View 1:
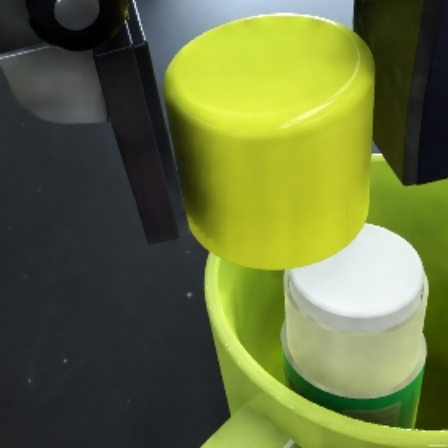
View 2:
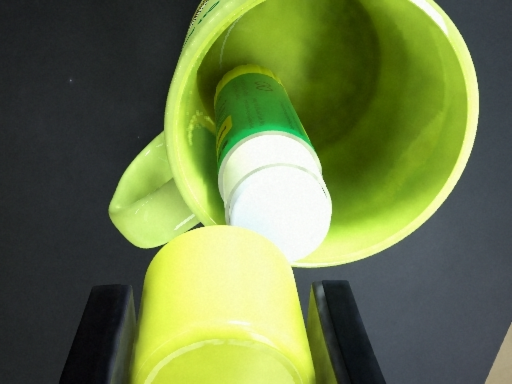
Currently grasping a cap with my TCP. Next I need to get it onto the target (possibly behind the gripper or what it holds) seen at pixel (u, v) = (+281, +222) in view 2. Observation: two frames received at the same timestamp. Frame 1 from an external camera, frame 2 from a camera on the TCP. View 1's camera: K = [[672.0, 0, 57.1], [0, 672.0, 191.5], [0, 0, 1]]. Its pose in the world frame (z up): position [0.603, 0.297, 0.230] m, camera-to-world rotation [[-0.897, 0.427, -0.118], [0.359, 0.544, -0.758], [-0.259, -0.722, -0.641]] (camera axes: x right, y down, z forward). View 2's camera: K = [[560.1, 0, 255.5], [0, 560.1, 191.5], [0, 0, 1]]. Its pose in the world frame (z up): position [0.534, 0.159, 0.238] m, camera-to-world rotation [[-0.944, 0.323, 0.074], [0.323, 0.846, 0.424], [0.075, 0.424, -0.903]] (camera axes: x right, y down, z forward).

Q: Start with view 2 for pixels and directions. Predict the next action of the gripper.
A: Move the cap 15 mm right. Then slide it straight on.
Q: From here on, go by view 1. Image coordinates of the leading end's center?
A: (273, 203)
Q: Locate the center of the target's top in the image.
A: (353, 264)
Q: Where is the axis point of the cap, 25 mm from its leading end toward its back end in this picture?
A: (264, 88)
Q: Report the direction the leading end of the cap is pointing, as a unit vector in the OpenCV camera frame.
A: [0.26, 0.71, 0.65]
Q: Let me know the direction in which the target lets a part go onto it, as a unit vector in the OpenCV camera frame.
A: [0.26, 0.72, 0.64]
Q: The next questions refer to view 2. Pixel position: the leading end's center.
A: (219, 290)
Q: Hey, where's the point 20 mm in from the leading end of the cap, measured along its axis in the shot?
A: (221, 359)
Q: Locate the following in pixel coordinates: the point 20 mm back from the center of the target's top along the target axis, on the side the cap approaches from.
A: (291, 267)
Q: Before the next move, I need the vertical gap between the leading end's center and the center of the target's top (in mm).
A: 24 mm
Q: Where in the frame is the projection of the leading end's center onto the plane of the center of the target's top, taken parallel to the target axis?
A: (218, 232)
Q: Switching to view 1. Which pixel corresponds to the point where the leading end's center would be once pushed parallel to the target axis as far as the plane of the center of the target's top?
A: (279, 289)
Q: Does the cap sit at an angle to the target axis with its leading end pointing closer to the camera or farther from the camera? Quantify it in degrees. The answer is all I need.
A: Farther, 1°
